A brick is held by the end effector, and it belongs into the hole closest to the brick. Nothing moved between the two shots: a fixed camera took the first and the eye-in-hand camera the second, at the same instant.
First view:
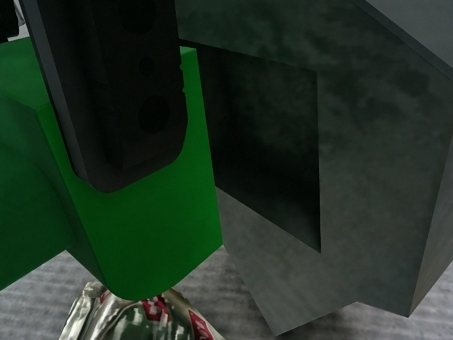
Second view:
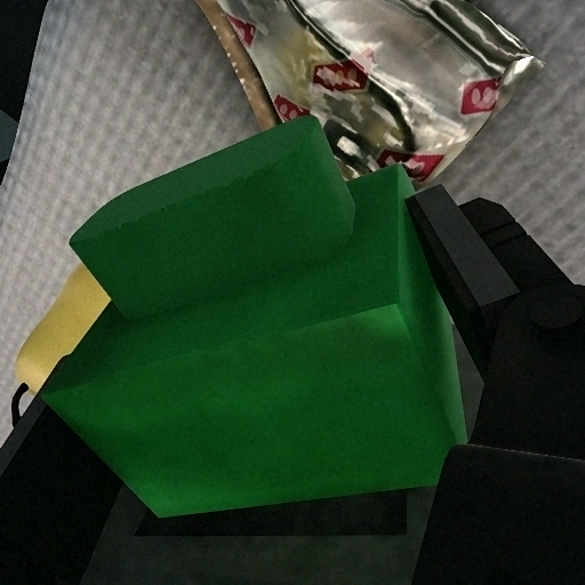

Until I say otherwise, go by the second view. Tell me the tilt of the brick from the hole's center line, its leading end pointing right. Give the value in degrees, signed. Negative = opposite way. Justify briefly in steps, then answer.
Leading end at [316, 381]
50 mm back along its center line: [206, 193]
If it were straight, that would be at [246, 173]
The difference has a component of 44.2 px left
At about 5.42 px/mm, that's 44.2 / 5.42 = 8.2 mm
Its back end leans asin(8.2 / 50) = 9° that way, so its leading end points right
Final answer: 9
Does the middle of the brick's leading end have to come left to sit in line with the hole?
yes
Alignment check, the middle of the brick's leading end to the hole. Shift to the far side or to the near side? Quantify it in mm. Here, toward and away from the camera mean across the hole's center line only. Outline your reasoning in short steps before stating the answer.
The second view: leading end at [316, 381], hole at [287, 433]
The first view: leading end at [142, 133], hole at [238, 141]
Let g be the gap along the axis, d the offset away from the second view's camera, and s the offset to the right in the second view
s ≈ 11.3 mm
In the second view it looks 8.0 mm out along the axis: 0.77 g + 0.64 d - 0.03 s = 8.0
In the first view it looks -18.7 mm across the axis (down is positive): 0.97 d - 0.25 s = -18.7
Solving: g = 24.4 mm, d = -16.4 mm
Final answer: far side, 16.4 mm
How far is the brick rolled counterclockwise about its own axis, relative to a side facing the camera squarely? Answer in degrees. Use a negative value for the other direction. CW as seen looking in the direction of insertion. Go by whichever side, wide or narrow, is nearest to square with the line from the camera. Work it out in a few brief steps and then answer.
Across its leading end, its midline runs from [202, 406] to [455, 352]
Square to the camera, that would run from [195, 453] to [433, 312]
So it's rolled about 28° clockwise
Final answer: -28
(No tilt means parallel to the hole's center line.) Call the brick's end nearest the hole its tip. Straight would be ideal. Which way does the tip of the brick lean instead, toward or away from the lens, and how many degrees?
Away from the lens, 3°
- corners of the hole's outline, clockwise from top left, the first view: [160, 34], [316, 71], [321, 254], [199, 176]
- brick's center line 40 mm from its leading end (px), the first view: [16, 196]
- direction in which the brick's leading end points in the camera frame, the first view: [0.67, -0.46, 0.58]
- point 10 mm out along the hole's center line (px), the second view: [276, 405]
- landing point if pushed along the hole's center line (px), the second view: [342, 458]
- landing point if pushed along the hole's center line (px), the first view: [201, 101]
